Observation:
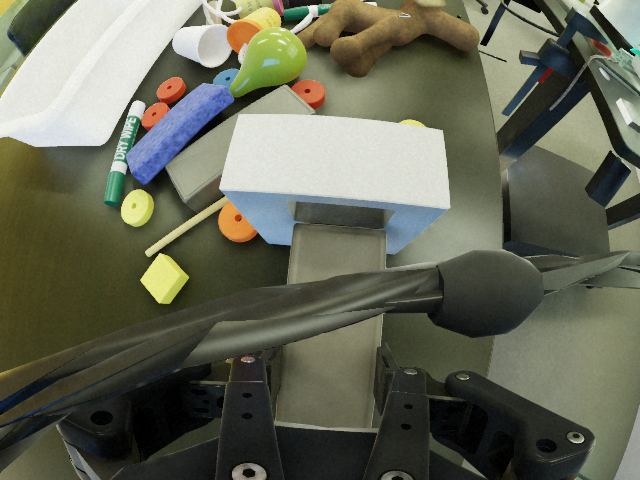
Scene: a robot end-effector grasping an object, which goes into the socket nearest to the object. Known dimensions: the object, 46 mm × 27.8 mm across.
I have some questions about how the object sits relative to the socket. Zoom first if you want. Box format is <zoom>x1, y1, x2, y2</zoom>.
<zoom>160, 110, 530, 480</zoom>
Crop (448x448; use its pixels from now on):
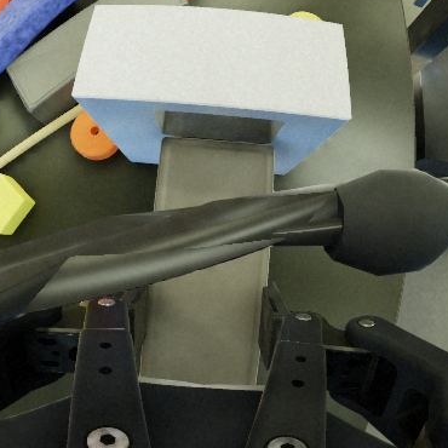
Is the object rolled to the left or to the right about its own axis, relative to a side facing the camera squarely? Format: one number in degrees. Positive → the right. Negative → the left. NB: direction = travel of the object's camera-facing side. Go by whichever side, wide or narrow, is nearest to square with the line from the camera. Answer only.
3
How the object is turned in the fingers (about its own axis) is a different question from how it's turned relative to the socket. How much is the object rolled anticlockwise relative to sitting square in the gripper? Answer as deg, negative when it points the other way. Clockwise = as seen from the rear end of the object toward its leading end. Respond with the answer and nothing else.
-2
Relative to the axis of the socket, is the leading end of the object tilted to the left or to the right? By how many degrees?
1° left
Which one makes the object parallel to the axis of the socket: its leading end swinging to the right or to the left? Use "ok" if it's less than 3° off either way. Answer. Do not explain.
ok
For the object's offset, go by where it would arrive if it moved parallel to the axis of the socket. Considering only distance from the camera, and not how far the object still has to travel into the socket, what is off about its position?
It is too far from the camera
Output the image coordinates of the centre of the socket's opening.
(217,128)
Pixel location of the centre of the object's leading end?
(216,148)
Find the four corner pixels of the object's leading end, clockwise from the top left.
(162,135), (274,144), (261,160), (167,152)
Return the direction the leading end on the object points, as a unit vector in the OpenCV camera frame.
[0.09, -0.97, 0.24]
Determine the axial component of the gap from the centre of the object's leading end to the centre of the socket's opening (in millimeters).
4
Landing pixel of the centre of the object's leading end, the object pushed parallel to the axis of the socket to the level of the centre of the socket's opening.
(217,139)
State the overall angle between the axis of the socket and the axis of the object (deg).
1
